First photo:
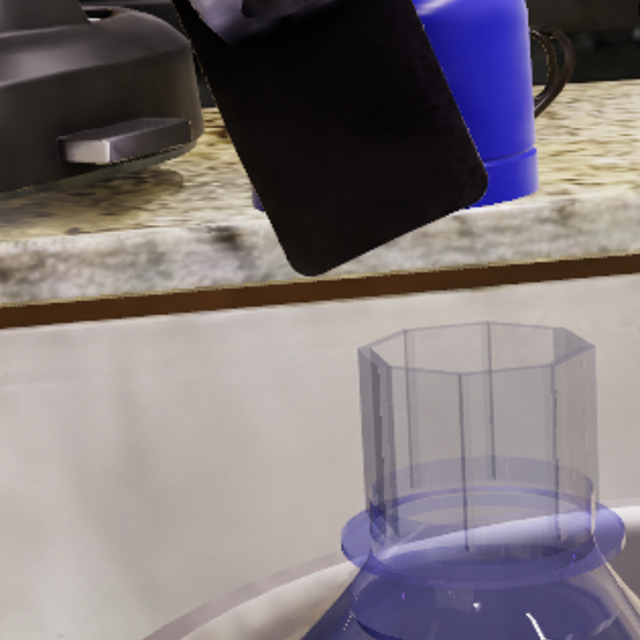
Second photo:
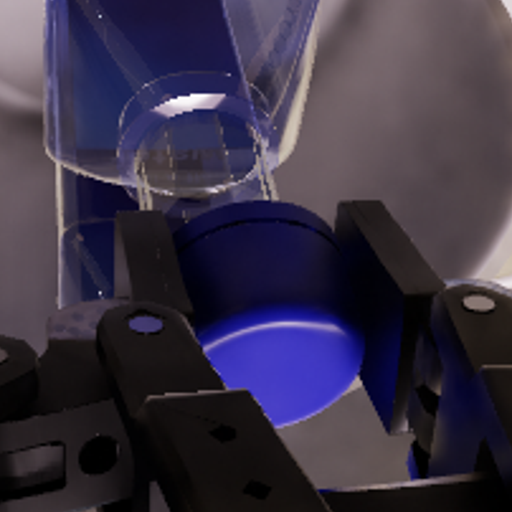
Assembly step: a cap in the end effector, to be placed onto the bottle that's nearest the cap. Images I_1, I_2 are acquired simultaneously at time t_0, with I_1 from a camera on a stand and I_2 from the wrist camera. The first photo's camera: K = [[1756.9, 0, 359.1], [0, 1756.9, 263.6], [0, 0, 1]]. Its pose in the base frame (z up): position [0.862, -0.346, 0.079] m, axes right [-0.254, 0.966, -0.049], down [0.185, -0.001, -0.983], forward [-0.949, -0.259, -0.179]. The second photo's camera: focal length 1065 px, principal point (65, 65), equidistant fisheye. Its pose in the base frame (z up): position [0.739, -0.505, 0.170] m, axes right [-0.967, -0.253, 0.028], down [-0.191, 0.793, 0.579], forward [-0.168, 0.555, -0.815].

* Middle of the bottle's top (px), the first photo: (475, 346)
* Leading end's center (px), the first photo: (395, 194)
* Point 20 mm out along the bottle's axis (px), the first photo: (468, 167)
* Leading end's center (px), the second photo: (246, 272)
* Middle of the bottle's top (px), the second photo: (213, 235)
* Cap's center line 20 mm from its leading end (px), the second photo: (266, 365)
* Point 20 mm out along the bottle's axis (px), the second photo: (228, 318)
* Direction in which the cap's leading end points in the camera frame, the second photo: [-0.03, -0.56, 0.83]
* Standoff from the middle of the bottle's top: 17.1 mm
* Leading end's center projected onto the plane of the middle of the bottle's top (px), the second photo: (231, 201)
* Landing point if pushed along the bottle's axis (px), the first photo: (402, 345)

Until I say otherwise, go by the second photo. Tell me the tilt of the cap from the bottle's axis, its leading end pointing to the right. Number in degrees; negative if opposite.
0

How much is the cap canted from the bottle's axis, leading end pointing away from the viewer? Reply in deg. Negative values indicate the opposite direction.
1

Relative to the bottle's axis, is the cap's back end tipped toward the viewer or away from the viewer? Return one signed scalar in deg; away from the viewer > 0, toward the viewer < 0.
-1

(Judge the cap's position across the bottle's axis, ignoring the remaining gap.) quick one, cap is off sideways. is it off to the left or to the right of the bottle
to the right

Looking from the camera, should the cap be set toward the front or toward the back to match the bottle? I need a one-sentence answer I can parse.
It should be set toward the back.
